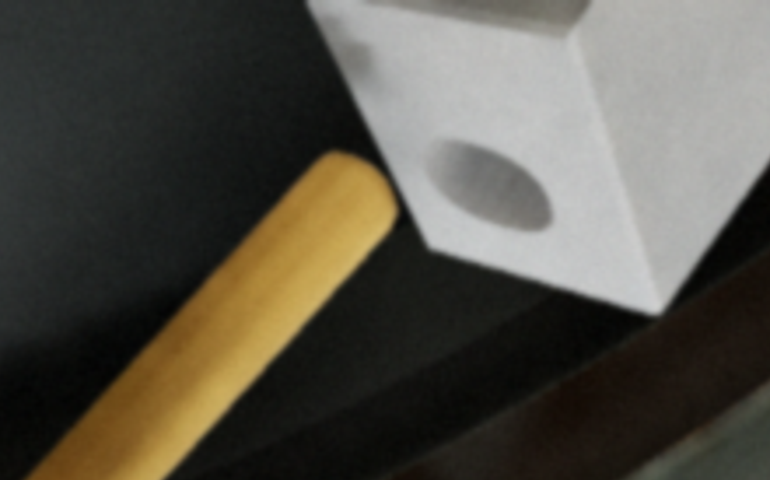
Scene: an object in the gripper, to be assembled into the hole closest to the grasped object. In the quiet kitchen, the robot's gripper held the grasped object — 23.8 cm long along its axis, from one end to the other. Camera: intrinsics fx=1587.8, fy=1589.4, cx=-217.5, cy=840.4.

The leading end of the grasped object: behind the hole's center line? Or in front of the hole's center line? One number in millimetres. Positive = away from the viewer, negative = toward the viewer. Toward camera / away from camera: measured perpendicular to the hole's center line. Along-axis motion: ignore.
-3.7
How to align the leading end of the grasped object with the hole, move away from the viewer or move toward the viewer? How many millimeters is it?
Away, 3.7 mm
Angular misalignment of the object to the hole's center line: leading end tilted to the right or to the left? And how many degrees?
Right, 8.7 degrees
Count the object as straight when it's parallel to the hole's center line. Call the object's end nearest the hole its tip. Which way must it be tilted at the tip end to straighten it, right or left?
left
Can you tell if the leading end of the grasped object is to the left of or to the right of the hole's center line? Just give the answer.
Left
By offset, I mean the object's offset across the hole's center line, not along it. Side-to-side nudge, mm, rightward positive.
7.3 mm
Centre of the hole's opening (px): (485, 185)
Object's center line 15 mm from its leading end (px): (221, 340)
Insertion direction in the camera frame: [0.55, -0.83, -0.13]
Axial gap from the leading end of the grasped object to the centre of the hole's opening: 5.4 mm
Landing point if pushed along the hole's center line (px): (411, 114)
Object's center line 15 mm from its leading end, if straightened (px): (245, 359)
